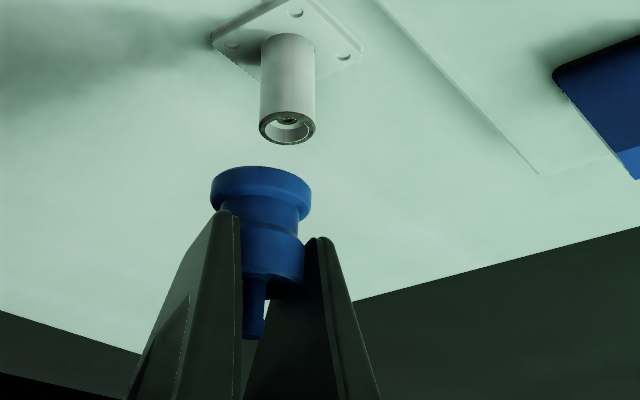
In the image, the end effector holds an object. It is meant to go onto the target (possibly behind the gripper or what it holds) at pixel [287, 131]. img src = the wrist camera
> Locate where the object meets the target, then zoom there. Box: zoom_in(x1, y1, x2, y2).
zoom_in(120, 10, 470, 360)
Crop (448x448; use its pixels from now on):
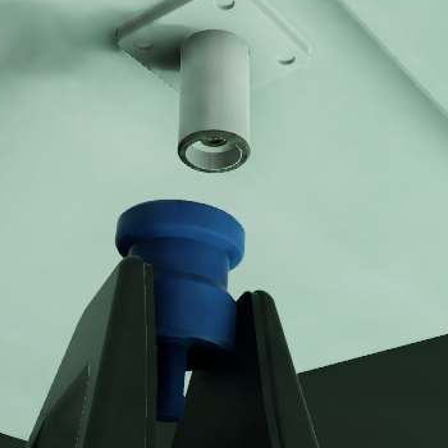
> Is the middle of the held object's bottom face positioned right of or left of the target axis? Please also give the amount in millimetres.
Left, 3.5 mm
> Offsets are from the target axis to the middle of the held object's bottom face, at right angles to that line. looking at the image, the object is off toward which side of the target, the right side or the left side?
the left side
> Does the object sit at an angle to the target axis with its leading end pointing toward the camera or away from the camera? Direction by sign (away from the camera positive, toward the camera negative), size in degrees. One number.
-4
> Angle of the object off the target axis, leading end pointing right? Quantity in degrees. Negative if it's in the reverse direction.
3
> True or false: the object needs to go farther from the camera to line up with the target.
False
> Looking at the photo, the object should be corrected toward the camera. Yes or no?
Yes
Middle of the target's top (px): (213, 154)
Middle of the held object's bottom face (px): (181, 226)
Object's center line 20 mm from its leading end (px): (167, 398)
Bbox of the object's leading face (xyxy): [117, 196, 245, 252]
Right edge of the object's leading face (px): (246, 230)
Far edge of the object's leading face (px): (182, 252)
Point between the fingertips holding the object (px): (181, 305)
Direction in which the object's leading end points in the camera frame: [0.04, -0.91, 0.42]
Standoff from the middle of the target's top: 8.1 mm
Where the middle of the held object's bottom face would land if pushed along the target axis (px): (183, 166)
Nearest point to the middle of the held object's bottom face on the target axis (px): (213, 215)
